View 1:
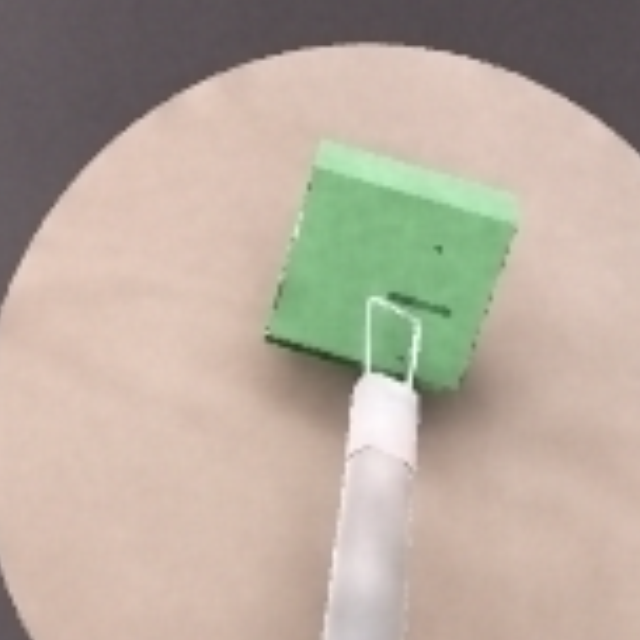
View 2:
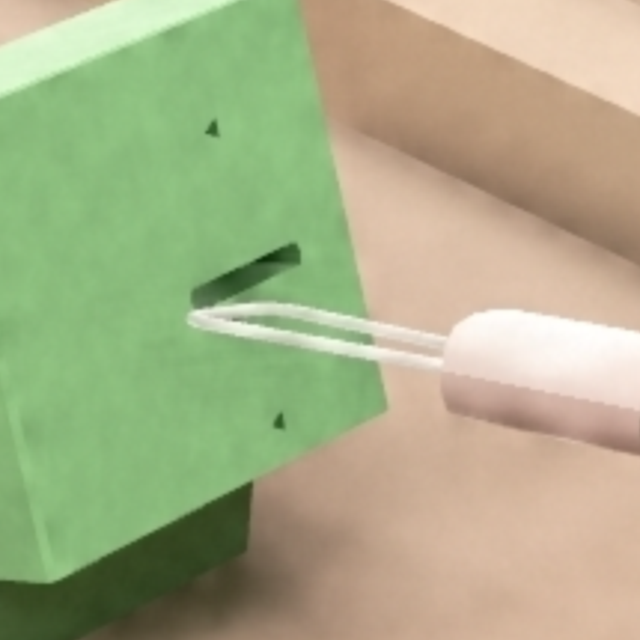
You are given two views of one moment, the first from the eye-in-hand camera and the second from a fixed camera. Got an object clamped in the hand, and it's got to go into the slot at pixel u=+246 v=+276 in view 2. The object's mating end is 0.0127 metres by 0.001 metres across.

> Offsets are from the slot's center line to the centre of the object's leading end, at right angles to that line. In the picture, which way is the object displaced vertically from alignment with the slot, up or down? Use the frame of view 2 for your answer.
Down
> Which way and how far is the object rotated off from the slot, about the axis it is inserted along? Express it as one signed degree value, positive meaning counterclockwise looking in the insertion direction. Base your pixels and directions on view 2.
-14°
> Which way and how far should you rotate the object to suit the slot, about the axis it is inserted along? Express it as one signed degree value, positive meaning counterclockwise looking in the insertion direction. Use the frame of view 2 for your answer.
+14°
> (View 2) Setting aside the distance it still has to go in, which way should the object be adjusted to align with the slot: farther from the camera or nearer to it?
Farther
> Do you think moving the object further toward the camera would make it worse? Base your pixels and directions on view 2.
Yes
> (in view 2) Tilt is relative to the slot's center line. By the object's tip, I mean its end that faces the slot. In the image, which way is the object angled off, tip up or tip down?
Tip up
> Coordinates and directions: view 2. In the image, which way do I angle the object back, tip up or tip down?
Tip down
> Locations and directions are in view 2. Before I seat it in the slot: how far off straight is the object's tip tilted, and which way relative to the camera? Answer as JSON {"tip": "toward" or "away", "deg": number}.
{"tip": "toward", "deg": 5}
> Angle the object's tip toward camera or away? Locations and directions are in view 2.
away
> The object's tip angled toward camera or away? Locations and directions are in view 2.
toward
